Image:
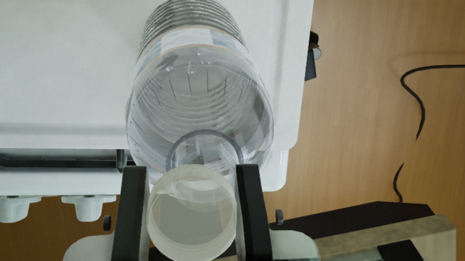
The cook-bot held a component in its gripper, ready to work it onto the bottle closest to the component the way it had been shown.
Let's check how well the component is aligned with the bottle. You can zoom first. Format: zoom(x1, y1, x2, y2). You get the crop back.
zoom(130, 71, 320, 261)
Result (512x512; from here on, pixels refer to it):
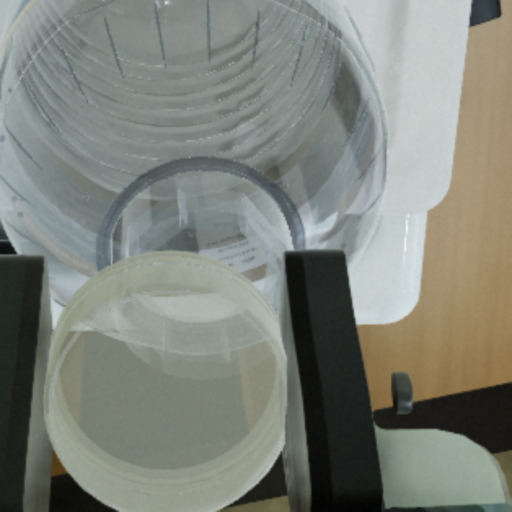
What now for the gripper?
Swing the component's rear end 13° farther from the camera, pivoting on its leading end. Move the component 5.3 mm right and 2.5 mm farther from the camera. Then slide it straight on.
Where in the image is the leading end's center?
(168, 367)
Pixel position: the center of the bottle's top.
(206, 292)
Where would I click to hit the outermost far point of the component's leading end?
(178, 480)
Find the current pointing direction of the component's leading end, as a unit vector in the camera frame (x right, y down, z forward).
[-0.08, -0.17, 0.98]
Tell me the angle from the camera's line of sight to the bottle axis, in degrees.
29°
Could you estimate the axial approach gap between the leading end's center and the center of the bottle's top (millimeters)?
21.3 mm
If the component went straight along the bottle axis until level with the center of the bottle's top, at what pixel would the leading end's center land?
(163, 279)
